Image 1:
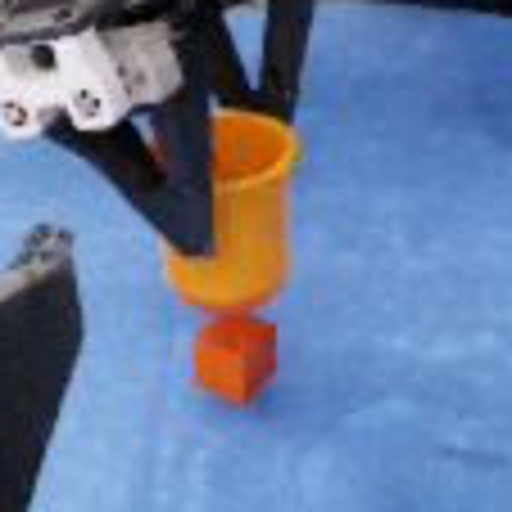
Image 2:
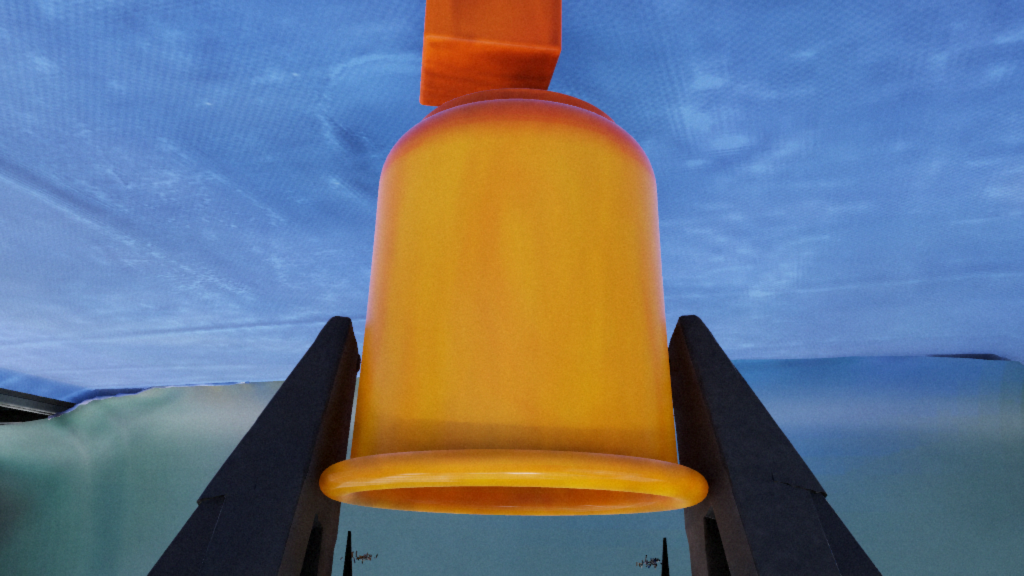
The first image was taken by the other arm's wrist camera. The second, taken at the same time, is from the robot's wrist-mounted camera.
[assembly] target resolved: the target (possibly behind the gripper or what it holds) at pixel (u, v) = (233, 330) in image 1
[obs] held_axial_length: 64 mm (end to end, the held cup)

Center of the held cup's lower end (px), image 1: x=228, y=286
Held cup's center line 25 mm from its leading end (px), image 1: x=224, y=234
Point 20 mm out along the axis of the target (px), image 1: x=231, y=290
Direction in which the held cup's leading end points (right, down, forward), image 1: [0.01, 0.77, 0.64]
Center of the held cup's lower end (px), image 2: x=518, y=145
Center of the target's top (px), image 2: x=486, y=80
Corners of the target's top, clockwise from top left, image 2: x=422, y=35, x=563, y=50, x=539, y=118, x=417, y=107
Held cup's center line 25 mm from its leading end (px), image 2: x=516, y=272
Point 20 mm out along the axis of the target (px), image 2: x=482, y=173
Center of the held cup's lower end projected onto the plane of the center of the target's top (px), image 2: x=520, y=68
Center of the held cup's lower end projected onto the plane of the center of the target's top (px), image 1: x=230, y=318

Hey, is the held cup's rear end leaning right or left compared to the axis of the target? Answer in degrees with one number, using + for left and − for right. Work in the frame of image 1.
1

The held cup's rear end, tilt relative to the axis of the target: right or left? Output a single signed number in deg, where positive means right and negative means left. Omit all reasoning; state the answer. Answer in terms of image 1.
-1

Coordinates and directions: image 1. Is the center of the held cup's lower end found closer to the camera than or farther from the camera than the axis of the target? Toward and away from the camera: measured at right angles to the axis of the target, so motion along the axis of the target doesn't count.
Farther

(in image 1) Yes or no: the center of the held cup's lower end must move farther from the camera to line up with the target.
No

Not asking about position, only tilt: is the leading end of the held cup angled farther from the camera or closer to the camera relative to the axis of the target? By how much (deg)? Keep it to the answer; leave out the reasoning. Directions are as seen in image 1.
1 deg closer

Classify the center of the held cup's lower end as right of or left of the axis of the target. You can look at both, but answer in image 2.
Right

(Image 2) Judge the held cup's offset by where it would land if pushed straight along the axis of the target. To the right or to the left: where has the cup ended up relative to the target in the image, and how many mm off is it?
To the right, 6.5 mm

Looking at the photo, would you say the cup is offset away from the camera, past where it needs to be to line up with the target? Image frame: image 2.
No

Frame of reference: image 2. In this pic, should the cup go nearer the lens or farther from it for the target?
Farther
